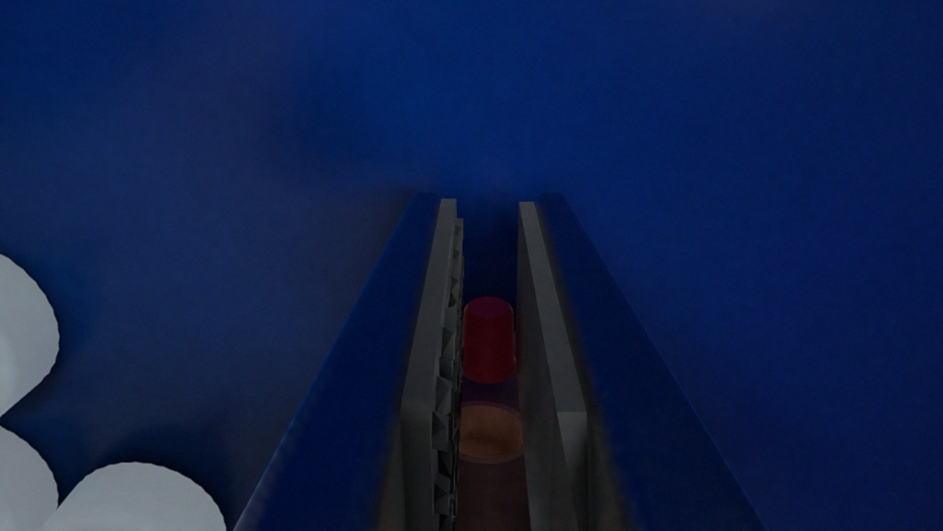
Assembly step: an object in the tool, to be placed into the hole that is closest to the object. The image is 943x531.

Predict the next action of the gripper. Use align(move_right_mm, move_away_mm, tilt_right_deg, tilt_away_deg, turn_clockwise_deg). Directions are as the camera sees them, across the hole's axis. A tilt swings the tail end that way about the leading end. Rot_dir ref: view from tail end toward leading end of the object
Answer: align(0.1, -7.9, 3, 5, 0)
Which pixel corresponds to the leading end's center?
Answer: (488, 366)
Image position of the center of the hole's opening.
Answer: (483, 430)
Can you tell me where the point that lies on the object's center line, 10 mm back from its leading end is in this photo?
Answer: (488, 307)
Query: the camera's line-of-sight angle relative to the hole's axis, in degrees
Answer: 53 degrees
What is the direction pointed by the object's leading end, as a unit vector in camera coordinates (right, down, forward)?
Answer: [0.00, 0.89, 0.45]
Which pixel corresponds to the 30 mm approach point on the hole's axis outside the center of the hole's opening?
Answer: (500, 223)
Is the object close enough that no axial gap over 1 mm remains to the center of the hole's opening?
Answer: no
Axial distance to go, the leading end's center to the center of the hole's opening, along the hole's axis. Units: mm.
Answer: 5.4 mm
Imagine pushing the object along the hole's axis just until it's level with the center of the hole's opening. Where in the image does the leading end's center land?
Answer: (485, 397)
